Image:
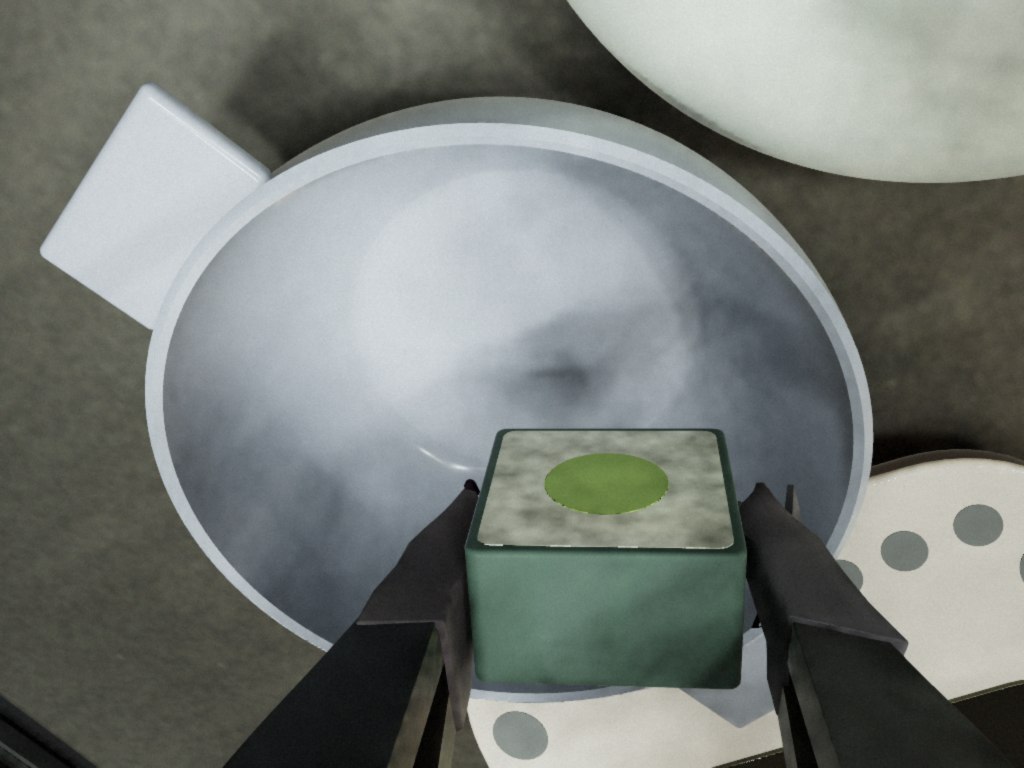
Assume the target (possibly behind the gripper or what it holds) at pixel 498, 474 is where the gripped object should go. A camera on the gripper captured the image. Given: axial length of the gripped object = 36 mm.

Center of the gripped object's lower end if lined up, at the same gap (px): (497, 485)
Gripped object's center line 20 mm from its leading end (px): (607, 553)
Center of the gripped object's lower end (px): (609, 485)
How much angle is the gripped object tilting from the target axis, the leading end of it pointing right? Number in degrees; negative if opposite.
+2
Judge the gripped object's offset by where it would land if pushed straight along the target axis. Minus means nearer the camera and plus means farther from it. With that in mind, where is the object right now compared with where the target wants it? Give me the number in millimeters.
-2.3 mm
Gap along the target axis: 2.7 mm
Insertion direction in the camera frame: [0.09, -0.56, 0.82]
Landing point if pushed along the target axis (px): (610, 474)
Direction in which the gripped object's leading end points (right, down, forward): [0.11, -0.40, 0.91]
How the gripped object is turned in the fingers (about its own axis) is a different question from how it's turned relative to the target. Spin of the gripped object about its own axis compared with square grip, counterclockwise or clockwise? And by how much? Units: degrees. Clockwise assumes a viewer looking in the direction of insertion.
0°
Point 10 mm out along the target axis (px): (492, 514)
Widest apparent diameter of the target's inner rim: 700 px
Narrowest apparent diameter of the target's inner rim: 548 px
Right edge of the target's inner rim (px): (847, 508)
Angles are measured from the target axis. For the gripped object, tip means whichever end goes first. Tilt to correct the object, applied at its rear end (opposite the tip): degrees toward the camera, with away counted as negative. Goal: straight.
-11°
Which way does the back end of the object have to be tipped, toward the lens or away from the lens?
Away from the lens
